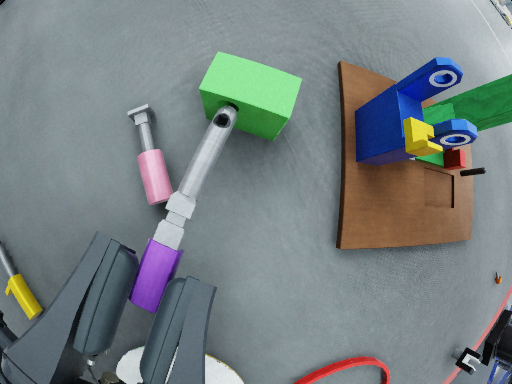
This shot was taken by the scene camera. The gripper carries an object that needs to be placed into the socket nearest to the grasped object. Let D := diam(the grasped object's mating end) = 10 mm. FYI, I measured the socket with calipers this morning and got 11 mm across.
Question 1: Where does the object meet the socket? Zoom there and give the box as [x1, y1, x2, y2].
[210, 80, 320, 190]
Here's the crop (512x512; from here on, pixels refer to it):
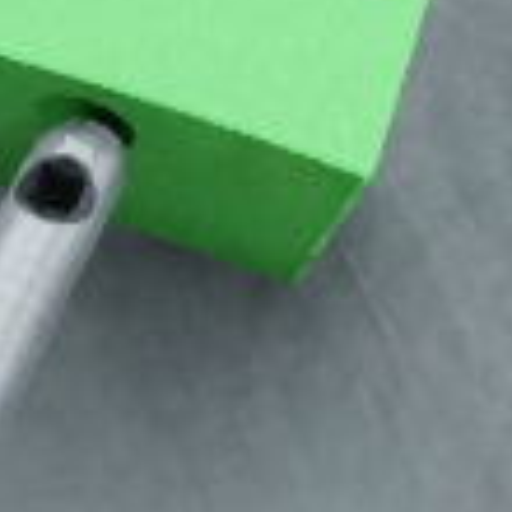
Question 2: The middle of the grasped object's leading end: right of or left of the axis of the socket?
right
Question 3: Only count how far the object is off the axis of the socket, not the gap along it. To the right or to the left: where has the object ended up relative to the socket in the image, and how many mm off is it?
To the right, 1.4 mm
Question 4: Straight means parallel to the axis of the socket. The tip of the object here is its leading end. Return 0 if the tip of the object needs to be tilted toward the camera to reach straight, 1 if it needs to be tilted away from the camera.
0
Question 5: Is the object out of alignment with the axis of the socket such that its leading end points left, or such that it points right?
right
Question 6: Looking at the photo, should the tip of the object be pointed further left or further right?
It should be pointed further left.
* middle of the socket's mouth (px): x=85, y=122
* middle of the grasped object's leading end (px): x=93, y=138
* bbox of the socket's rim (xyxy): [35, 94, 134, 149]
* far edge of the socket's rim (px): x=77, y=141
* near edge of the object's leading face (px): x=102, y=119
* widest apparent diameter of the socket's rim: 105 px
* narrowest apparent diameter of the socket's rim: 42 px
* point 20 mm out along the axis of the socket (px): x=16, y=294
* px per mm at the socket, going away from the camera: 3.8
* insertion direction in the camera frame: [0.31, -0.95, 0.09]
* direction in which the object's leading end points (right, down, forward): [0.35, -0.90, 0.24]
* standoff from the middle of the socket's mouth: 1.8 mm
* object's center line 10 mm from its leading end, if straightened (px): x=59, y=223
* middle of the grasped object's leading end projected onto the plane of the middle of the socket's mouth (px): x=99, y=123
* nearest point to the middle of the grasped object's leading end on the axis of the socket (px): x=79, y=137
